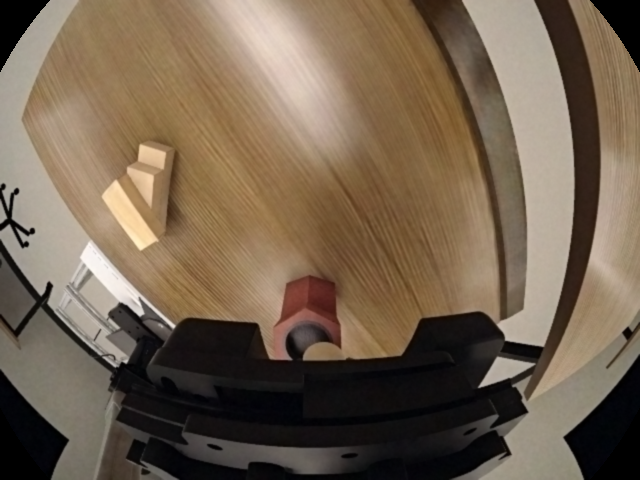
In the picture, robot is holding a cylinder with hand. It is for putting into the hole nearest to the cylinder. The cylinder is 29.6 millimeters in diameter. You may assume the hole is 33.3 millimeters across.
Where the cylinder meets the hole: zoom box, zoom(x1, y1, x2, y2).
zoom(270, 290, 410, 430)
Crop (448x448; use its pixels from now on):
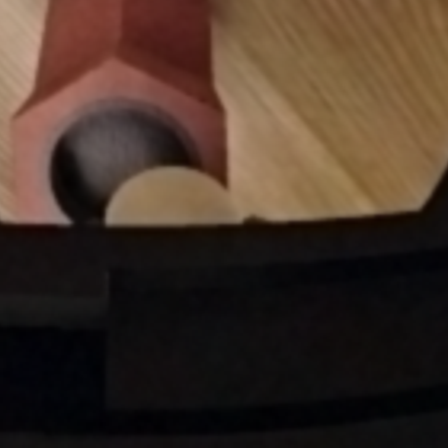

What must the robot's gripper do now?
Swing the cylinder's rear end 8 deg closer to the camera, pivoting on its leading end. Shift the cylinder 11.6 mm left and 7.6 mm closer to the camera. Then slide it straight in.

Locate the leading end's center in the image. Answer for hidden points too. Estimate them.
[172, 226]

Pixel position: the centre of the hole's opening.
[120, 176]

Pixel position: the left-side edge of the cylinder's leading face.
[103, 225]

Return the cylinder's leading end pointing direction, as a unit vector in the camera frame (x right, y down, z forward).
[-0.02, 0.00, 1.00]

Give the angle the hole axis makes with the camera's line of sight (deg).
17 deg

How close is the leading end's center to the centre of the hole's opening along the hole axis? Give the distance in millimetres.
Unclear at this size: about 5 to 25 mm. A closer look would help.

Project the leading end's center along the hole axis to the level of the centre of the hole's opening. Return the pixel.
[171, 208]
